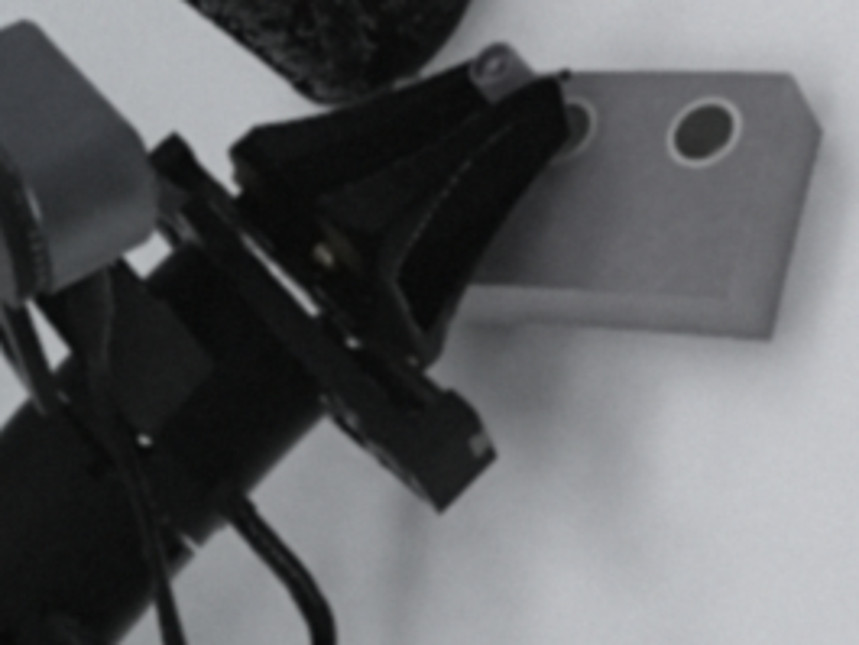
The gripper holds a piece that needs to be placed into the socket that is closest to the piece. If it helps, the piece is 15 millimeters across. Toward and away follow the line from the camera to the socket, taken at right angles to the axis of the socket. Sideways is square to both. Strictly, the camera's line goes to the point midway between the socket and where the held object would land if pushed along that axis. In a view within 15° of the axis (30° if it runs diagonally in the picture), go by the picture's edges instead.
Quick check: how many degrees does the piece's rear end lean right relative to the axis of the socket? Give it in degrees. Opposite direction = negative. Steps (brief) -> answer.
Bottom at (550, 129)
30 mm back along its center line: (502, 75)
If it were straight, that would be at (499, 77)
The difference has a component of 3.6 px right
At about 4.12 px/mm, that's 3.6 / 4.12 = 0.9 mm
Its rear end leans asin(0.9 / 30) = 2° that way, so its bottom points left
So: 2
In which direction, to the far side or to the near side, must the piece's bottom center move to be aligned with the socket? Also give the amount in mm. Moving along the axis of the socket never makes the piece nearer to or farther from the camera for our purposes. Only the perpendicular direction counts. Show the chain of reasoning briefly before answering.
Bottom at (550, 129), socket at (562, 130)
Gap along the axis ≈ 5.0 mm
Pushed straight in, it lands at (557, 137)
Its miss has a component of 1.7 px to the near side
Scale that way ≈ 2.66 px/mm
Offset = 1.7 / 2.66 = 0.6 mm
So: Far side, 0.6 mm
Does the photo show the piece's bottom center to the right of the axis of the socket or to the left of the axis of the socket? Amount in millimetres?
Left, 2.3 mm
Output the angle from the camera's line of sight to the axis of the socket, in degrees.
40°
